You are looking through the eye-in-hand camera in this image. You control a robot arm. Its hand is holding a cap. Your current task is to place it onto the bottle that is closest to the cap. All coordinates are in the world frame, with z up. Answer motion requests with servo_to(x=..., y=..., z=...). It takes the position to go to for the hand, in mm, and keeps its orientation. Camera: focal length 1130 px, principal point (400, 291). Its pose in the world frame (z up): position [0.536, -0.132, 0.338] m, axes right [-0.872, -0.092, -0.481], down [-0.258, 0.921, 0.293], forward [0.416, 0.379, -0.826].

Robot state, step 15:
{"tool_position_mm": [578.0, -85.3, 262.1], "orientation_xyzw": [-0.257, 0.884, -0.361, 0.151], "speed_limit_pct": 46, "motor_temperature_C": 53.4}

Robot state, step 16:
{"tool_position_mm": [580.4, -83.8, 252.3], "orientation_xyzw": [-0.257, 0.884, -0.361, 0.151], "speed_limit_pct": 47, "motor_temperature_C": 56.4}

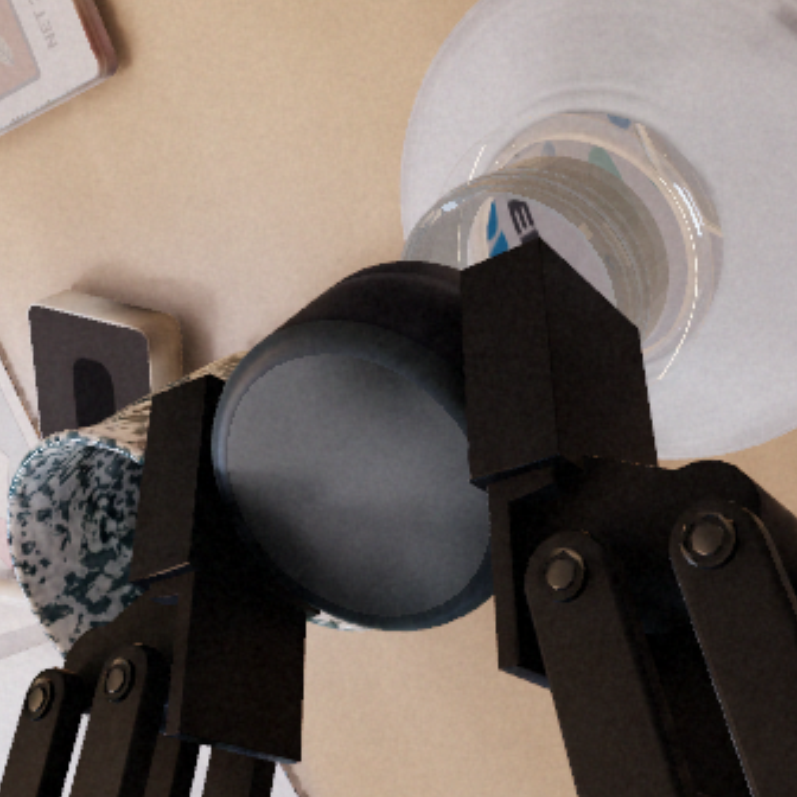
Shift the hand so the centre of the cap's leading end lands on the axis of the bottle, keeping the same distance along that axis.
servo_to(x=576.0, y=-94.1, z=252.3)

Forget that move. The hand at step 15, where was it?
[578.0, -85.3, 262.1]

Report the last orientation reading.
[-0.257, 0.884, -0.361, 0.151]
